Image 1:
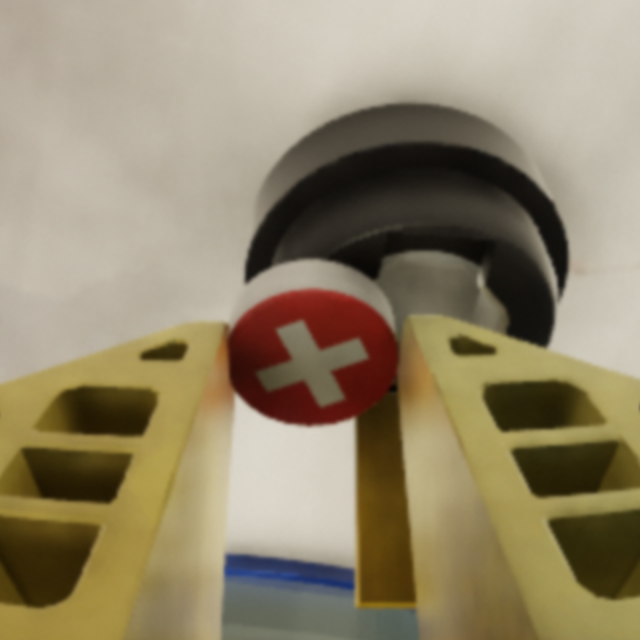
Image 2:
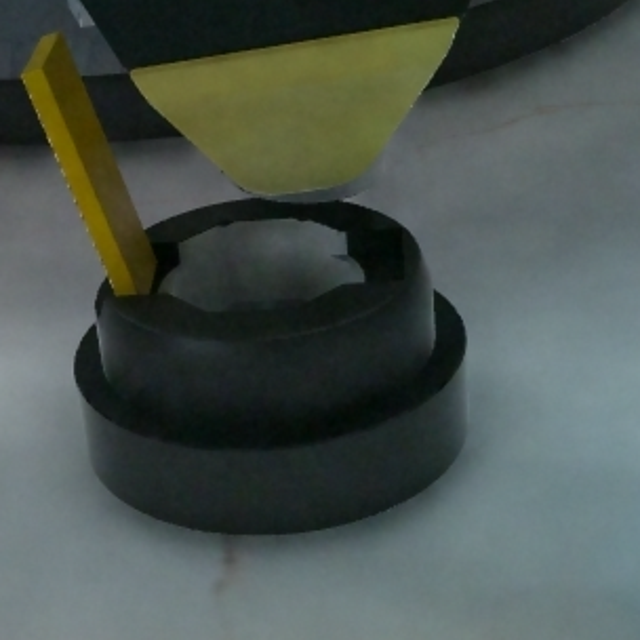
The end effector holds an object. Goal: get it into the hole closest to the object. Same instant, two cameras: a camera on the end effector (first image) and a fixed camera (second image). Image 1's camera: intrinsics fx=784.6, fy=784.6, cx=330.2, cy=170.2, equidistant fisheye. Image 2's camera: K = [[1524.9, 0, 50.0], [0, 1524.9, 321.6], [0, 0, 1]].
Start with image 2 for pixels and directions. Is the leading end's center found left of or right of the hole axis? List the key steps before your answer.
Leading end at [302, 170], hole at [272, 260]
Gap along the axis ≈ 5.4 mm
Pushed straight in, it lands at [305, 206]
Its miss has a component of 37.7 px right
Scale that way ≈ 7.55 px/mm
Offset = 37.7 / 7.55 = 5.0 mm
Answer: Right

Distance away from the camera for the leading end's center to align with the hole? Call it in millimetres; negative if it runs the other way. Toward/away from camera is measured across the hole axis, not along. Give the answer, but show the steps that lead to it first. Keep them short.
Image 2: leading end at [302, 170], hole at [272, 260]
Image 1: leading end at [311, 327], hole at [419, 329]
Let g be the gap along the axis, d the offset away from image 2's camera, and s the offset to the right in image 2
s ≈ 5.0 mm
In image 2 it looks 11.8 mm out along the axis: 0.89 g + 0.45 d - 0.01 s = 11.8
In image 1 it looks -14.2 mm across the axis (right is positive): -0.97 d + 0.23 s = -14.2
Solving: g = 5.3 mm, d = 15.8 mm
Answer: -15.8

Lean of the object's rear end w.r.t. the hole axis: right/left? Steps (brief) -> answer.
Leading end at [302, 170]
10 mm back along its center line: [304, 101]
If it were straight, that would be at [297, 101]
The difference has a component of 7.3 px right
At about 7.6 px/mm, that's 7.3 / 7.6 = 1.0 mm
Its rear end leans asin(1.0 / 10) = 6° that way, so its leading end points left
Answer: Right
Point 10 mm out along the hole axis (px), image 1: [428, 379]
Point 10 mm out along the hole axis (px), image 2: [265, 190]
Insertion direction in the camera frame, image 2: [0.15, 0.87, 0.47]
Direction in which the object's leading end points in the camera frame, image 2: [0.06, 0.87, 0.48]
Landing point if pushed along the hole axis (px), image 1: [310, 301]
